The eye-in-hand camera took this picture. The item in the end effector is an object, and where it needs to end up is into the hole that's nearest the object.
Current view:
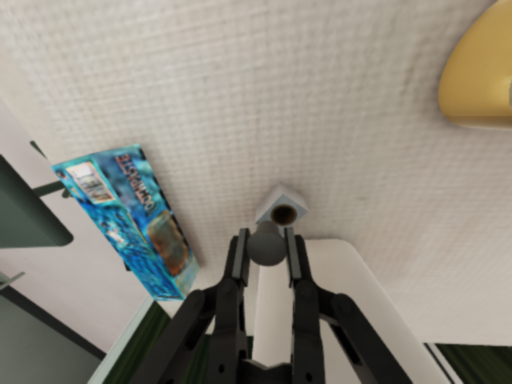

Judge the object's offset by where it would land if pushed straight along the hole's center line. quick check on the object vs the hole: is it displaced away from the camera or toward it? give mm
toward the camera, 5 mm
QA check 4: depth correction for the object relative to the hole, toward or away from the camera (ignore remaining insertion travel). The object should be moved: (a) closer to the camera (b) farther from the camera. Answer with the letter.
b
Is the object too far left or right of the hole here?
left
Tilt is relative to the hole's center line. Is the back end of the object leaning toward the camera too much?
Yes
